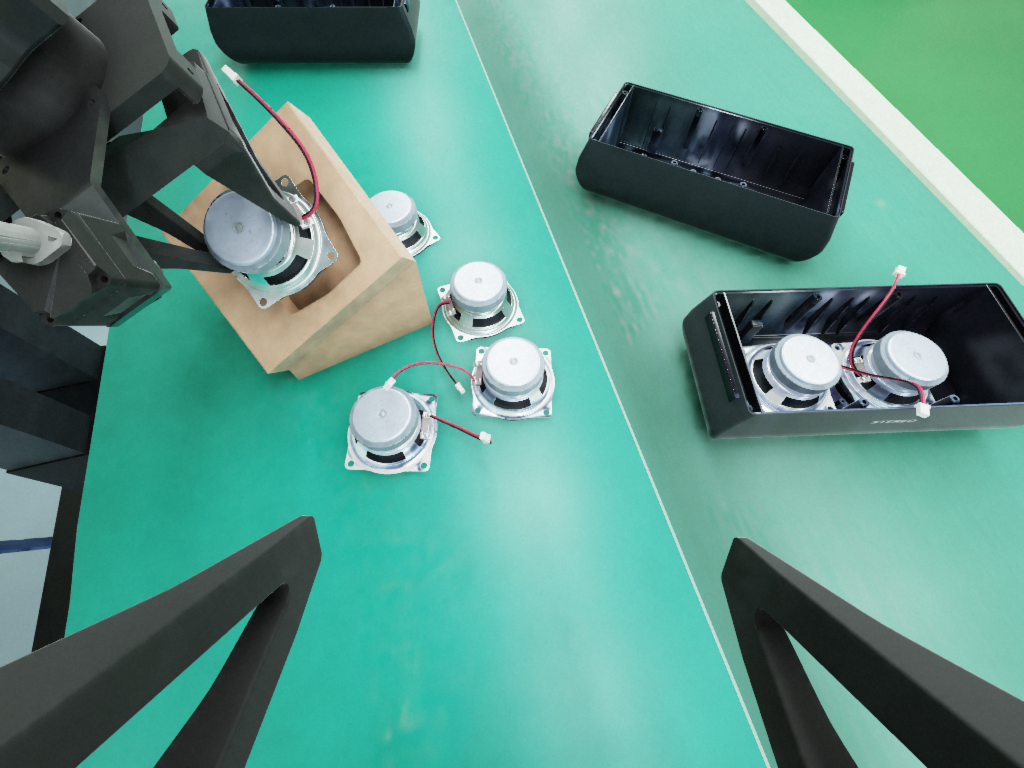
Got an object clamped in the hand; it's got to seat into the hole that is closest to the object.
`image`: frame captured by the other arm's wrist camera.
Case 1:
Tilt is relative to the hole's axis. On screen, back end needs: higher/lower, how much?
Lower, 6°
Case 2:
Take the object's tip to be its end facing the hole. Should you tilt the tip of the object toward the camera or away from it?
toward
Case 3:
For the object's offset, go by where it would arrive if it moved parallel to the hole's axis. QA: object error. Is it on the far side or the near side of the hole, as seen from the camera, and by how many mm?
Far side, 3 mm
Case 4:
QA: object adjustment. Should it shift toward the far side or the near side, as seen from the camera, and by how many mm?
Near side, 3 mm
